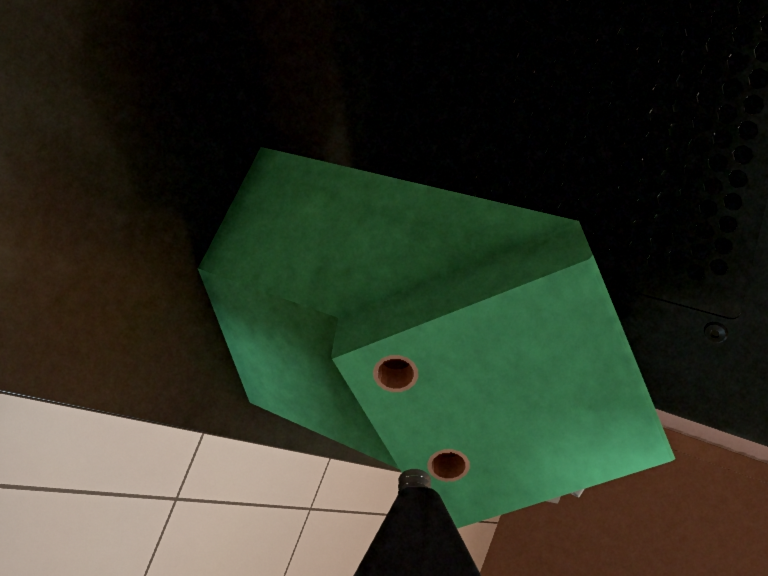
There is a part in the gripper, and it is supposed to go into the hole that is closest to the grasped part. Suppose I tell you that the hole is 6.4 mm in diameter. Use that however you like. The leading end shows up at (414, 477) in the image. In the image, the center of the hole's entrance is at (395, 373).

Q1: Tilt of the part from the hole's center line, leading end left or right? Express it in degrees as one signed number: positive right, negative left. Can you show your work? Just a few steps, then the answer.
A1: Leading end at (414, 477)
10 mm back along its center line: (413, 532)
If it were straight, that would be at (414, 529)
The difference has a component of 0.1 px left
At about 7.49 px/mm, that's 0.1 / 7.49 = 0.0 mm
Its tail end leans asin(0.0 / 10) = 0° that way
So: 0

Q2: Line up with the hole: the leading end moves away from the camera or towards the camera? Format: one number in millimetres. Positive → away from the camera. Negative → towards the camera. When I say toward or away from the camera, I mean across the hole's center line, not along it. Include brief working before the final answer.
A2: Leading end at (414, 477), hole at (395, 373)
Gap along the axis ≈ 28.6 mm
Pushed straight in, it lands at (416, 364)
Its miss has a component of 10.2 px towards the camera
Scale that way ≈ 4.68 px/mm
Offset = 10.2 / 4.68 = 2.2 mm
So: 2.2

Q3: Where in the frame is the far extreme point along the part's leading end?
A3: (414, 489)

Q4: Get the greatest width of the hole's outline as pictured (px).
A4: 37

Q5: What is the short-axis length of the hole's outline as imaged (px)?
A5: 30

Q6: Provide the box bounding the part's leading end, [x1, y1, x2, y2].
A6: [398, 465, 431, 488]

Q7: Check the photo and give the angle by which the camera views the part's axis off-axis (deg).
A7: 46

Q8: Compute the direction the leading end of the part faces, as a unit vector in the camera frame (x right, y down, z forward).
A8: [0.04, -0.54, 0.84]

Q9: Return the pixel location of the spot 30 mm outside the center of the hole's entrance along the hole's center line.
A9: (389, 494)
